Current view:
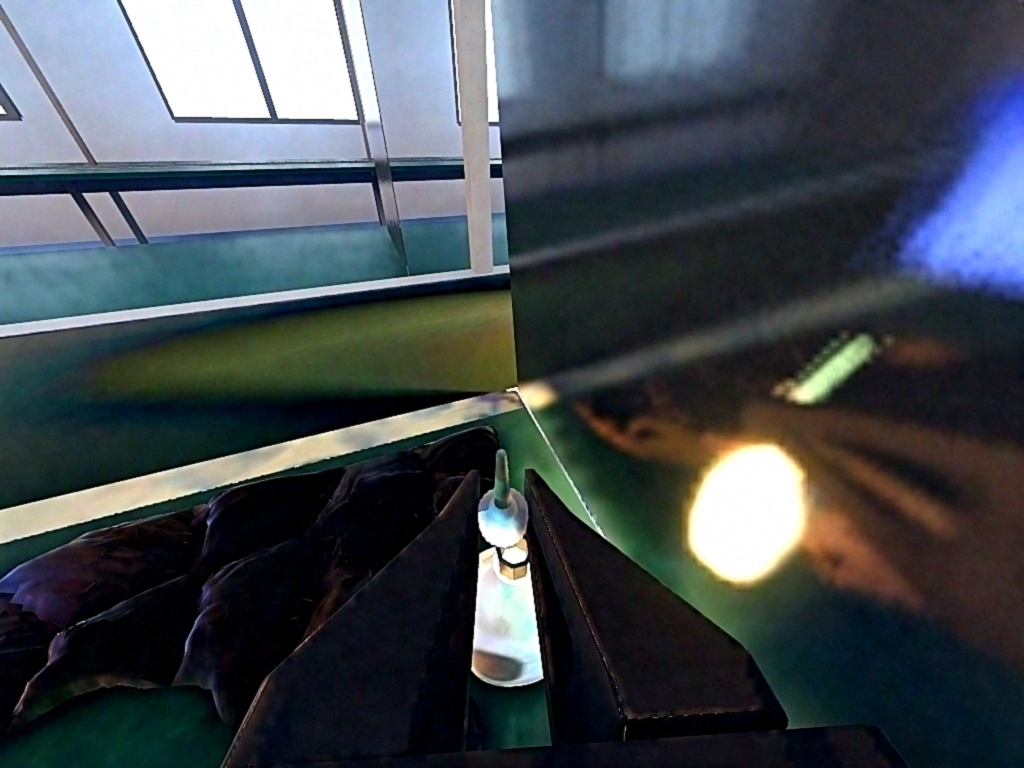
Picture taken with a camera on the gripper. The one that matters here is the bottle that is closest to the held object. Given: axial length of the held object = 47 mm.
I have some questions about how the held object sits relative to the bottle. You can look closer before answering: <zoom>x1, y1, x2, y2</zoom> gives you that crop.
<zoom>390, 420, 590, 620</zoom>
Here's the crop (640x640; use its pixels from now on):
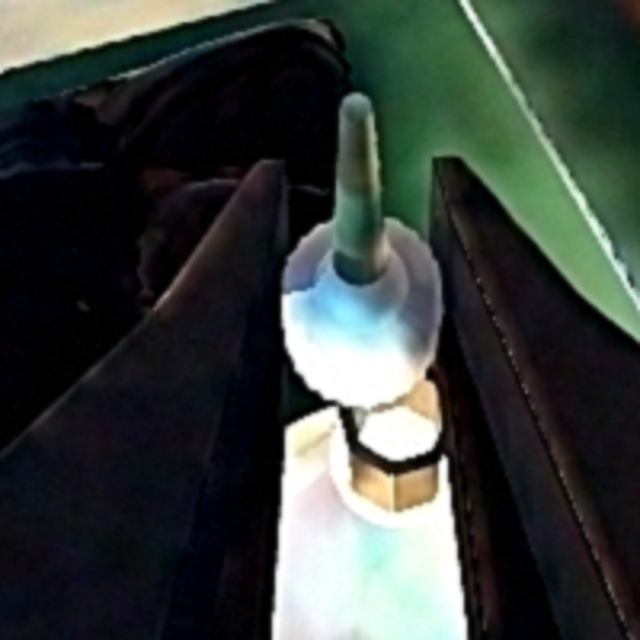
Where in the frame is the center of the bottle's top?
(398, 413)
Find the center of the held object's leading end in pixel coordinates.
(362, 324)
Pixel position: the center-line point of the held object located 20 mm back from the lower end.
(360, 250)
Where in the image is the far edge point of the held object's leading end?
(363, 246)
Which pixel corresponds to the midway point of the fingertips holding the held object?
(358, 203)
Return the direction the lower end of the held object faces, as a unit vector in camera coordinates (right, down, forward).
[-0.01, 0.64, 0.77]
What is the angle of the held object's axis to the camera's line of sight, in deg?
18
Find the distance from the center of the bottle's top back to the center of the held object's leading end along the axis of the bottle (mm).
4.0
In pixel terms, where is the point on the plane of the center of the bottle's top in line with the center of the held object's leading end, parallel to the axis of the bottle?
(363, 345)
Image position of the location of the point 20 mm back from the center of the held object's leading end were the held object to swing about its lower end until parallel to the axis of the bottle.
(360, 202)
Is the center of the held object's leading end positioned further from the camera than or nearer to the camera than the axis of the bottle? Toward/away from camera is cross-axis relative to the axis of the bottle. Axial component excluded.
Further
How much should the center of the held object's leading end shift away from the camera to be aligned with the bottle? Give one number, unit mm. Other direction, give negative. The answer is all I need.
-7.3
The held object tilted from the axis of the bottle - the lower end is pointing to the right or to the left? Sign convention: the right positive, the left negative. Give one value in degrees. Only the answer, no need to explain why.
0
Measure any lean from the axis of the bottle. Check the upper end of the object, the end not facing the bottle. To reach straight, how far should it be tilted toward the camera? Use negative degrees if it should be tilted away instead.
-14°
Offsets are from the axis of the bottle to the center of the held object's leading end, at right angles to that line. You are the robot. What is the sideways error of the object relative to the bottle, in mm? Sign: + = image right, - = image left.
-3.7 mm
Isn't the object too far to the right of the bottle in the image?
No
